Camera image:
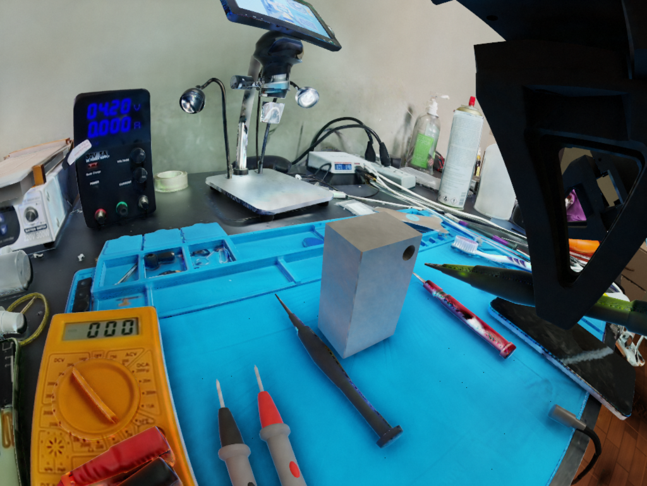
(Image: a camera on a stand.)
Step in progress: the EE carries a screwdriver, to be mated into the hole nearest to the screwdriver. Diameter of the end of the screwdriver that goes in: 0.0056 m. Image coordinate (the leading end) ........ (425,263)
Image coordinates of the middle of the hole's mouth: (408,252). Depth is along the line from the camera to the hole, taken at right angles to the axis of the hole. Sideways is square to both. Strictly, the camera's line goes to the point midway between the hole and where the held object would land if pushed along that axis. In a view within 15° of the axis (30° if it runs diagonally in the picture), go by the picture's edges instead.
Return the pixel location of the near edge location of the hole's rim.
(404,250)

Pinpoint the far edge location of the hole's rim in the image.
(412,255)

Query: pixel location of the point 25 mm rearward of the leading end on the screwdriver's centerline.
(469,274)

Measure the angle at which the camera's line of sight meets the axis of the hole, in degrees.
58°

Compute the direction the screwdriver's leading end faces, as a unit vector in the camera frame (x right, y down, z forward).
[-0.52, -0.14, 0.85]

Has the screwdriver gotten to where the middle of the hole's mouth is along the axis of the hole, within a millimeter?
No

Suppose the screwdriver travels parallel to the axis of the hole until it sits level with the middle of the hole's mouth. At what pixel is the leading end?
(408,252)

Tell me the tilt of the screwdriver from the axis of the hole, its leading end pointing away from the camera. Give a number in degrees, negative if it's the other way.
11

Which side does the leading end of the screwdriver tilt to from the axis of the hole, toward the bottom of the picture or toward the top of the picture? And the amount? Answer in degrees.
Down, 17°

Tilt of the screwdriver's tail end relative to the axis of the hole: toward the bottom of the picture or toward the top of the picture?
Up

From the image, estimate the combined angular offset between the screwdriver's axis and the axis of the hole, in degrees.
20°
